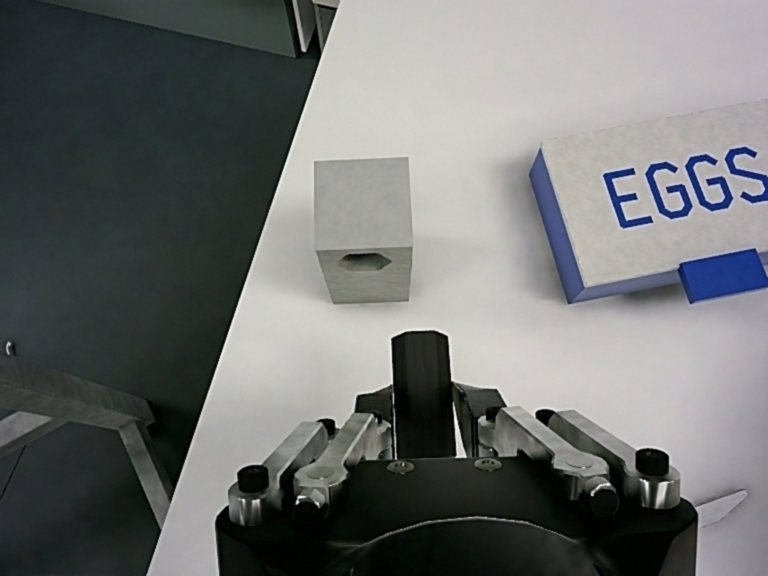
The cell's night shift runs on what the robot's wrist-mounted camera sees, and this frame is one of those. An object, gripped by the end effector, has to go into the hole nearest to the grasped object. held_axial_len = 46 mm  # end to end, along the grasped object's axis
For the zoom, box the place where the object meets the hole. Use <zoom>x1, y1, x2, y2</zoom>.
<zoom>190, 226, 540, 576</zoom>
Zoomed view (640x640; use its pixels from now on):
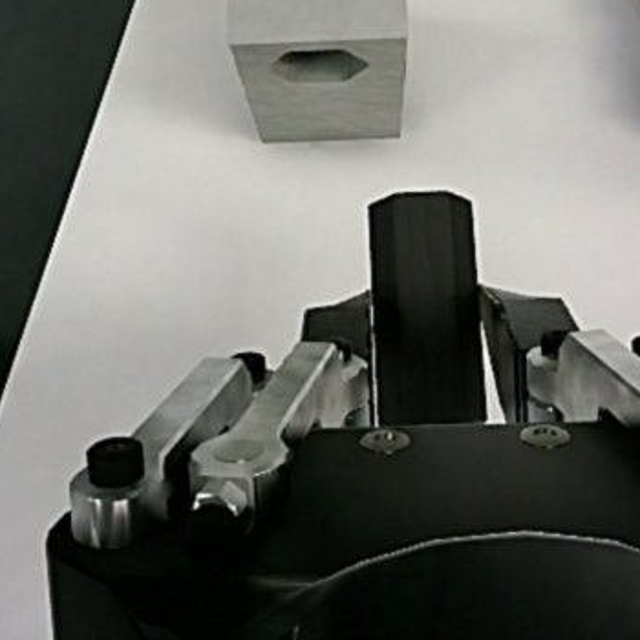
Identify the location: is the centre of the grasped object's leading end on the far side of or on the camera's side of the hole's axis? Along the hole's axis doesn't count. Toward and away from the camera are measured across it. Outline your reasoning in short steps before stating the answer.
Leading end at (419, 201), hole at (317, 67)
Gap along the axis ≈ 34.9 mm
Pushed straight in, it lands at (410, 47)
Its miss has a component of 15.6 px towards the camera
Scale that way ≈ 1.56 px/mm
Offset = 15.6 / 1.56 = 10.0 mm
So: Camera's side
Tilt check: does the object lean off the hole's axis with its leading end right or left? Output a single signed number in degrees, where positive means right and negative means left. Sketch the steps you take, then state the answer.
Leading end at (419, 201)
30 mm back along its center line: (427, 344)
If it were straight, that would be at (427, 344)
The difference has a component of 0.3 px right
At about 4.9 px/mm, that's 0.3 / 4.9 = 0.1 mm
Its tail end leans asin(0.1 / 30) = 0° that way
So: 0
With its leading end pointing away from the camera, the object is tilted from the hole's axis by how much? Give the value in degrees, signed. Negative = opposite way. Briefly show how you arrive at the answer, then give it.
If it were straight, the object would be seen about 77° from end-on
It's seen about 78° from end-on
Its tail end leans 78 - 77 = 1° away from the camera, so its leading end points towards the camera
So: -1
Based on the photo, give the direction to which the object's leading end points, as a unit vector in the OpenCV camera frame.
[-0.04, -0.96, 0.29]
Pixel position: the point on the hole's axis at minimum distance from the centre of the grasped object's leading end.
(322, 215)
